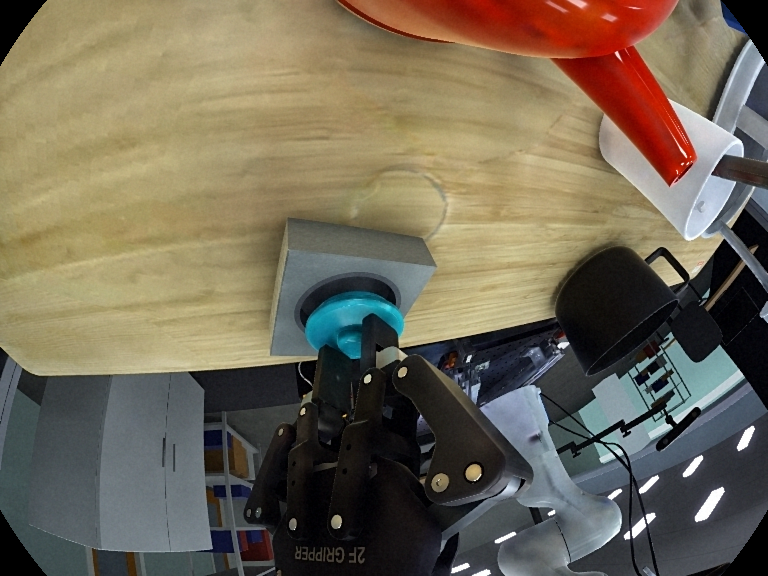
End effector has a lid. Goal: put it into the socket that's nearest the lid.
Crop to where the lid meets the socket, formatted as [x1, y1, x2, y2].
[260, 230, 440, 410]
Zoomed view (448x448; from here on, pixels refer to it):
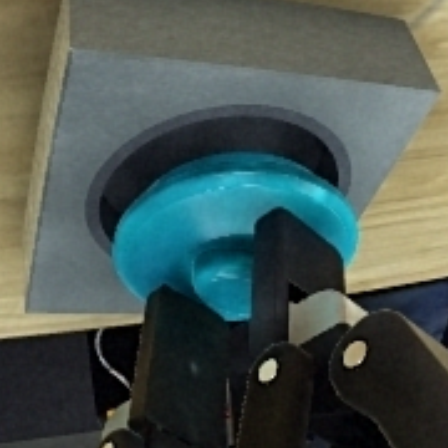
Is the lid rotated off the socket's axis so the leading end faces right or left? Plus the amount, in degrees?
Right, 5°
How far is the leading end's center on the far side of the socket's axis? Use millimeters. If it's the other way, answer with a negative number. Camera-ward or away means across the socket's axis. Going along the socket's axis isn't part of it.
+3
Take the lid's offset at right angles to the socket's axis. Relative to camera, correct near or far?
Near
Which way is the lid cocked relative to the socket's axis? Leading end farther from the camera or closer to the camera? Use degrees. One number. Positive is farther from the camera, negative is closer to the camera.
+3
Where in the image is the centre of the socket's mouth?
(220, 203)
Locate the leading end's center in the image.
(232, 220)
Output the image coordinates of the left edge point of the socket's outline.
(100, 229)
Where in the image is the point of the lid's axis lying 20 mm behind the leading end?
(241, 291)
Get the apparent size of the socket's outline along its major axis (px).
243 px
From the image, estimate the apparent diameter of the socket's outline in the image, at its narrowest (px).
149 px
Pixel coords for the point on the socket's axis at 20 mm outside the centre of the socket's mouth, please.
(236, 274)
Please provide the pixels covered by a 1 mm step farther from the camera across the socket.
2.6
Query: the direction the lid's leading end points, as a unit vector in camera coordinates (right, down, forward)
[-0.16, -0.71, 0.69]
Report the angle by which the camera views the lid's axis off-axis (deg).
51°
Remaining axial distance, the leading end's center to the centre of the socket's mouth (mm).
3 mm
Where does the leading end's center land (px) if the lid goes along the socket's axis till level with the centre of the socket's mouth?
(229, 209)
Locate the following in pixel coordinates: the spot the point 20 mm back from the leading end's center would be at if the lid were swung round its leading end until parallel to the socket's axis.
(249, 292)
